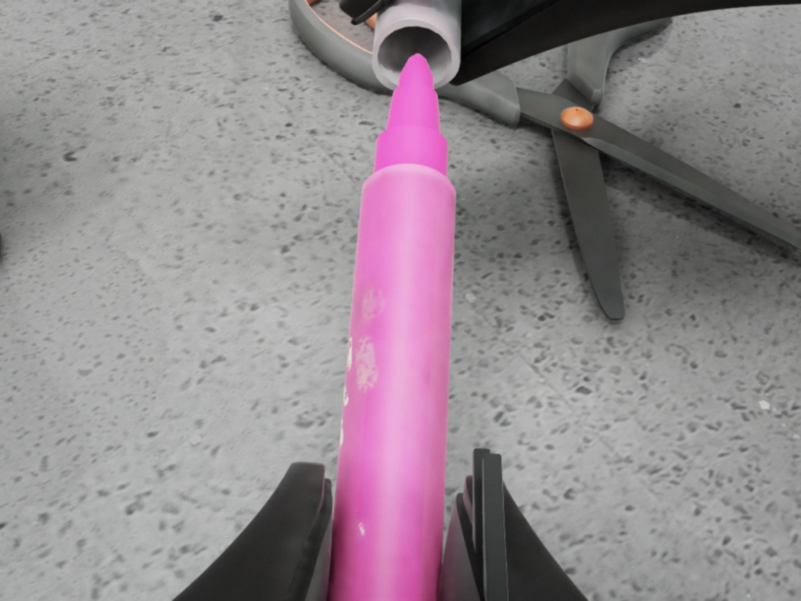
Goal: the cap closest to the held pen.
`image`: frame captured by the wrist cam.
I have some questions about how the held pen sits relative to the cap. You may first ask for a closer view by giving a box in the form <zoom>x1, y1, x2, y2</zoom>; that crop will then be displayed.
<zoom>260, 0, 530, 270</zoom>
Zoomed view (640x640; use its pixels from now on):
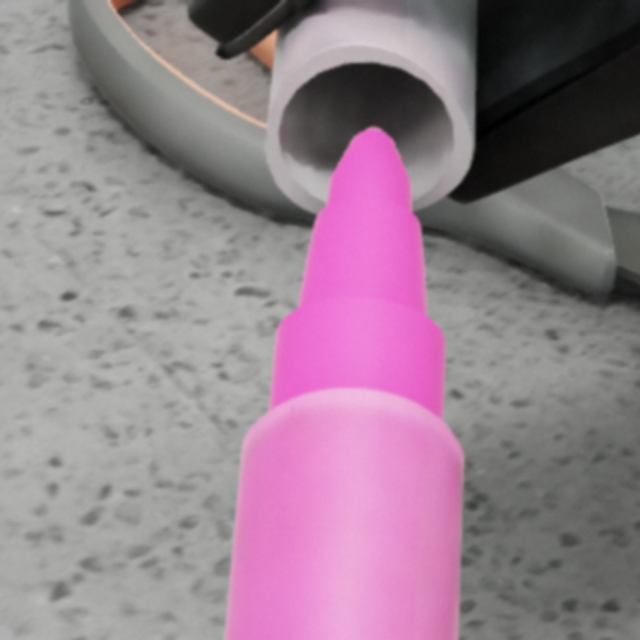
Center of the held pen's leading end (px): (373, 132)
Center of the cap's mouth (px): (366, 139)
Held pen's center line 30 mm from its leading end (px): (350, 512)
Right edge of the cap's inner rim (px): (454, 144)
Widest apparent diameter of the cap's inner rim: 174 px
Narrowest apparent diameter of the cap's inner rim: 149 px
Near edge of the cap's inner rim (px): (371, 61)
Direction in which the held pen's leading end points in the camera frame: [0.06, -0.93, 0.37]
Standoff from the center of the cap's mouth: 0.5 mm
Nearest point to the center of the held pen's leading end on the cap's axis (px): (366, 142)
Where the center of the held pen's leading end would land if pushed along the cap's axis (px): (373, 128)
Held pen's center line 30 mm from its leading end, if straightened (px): (356, 417)
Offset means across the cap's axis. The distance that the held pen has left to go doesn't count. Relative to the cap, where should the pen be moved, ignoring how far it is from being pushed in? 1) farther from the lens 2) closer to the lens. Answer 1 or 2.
1
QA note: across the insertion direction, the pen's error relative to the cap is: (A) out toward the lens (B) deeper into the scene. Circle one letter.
A
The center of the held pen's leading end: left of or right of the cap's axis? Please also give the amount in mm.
Right, 0.5 mm
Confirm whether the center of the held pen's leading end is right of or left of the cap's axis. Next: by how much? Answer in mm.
Right, 0.5 mm
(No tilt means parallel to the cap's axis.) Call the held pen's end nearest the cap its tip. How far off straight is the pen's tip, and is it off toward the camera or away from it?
19°, toward the camera
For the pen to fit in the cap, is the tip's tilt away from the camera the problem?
No
